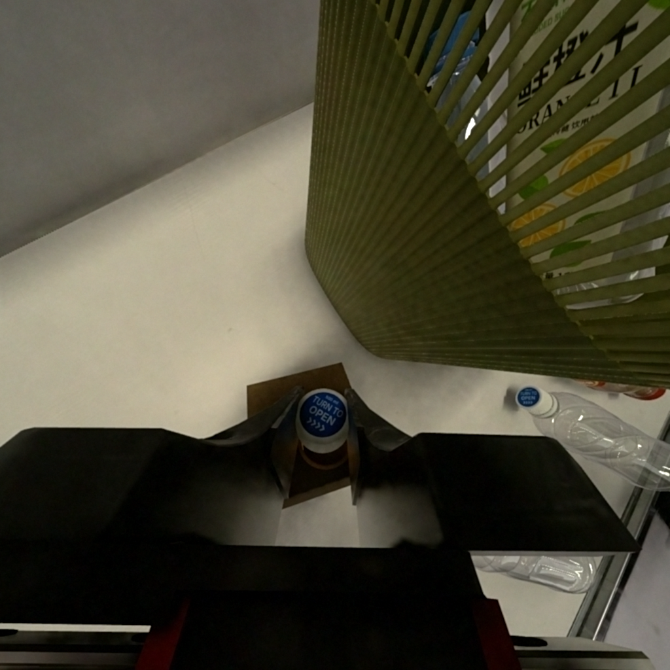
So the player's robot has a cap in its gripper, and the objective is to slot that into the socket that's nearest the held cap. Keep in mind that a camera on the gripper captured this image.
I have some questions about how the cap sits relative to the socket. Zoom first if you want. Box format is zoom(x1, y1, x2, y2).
zoom(280, 380, 390, 490)
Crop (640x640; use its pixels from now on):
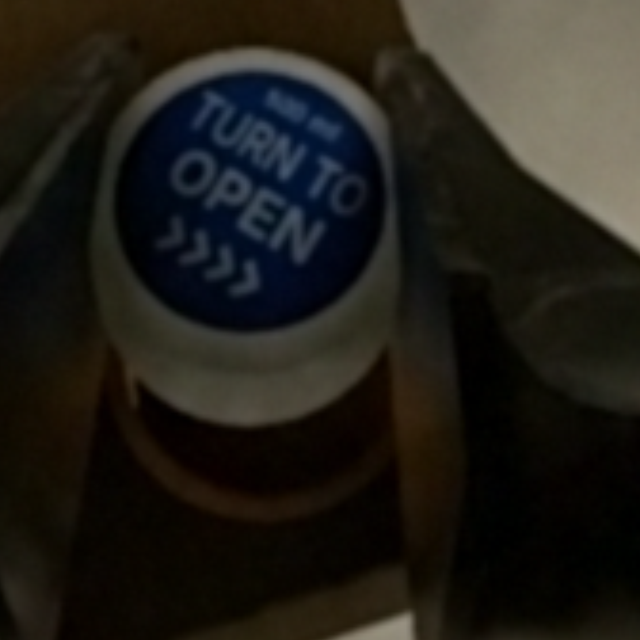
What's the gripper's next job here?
Swing the cap's back end 3° left, pivoting on its leading end. Move the cap 0.07 cm right. Then slide it straight in.
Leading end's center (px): [252, 257]
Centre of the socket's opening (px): [269, 332]
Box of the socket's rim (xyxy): [125, 193, 413, 495]
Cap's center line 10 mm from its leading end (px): [251, 214]
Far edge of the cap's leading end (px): [232, 115]
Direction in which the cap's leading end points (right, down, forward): [-0.03, 0.69, 0.72]
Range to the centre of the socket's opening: 16.0 cm
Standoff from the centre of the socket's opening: 2.22 cm
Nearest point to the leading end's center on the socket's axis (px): [258, 252]
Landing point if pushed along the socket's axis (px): [263, 336]
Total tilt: 3°
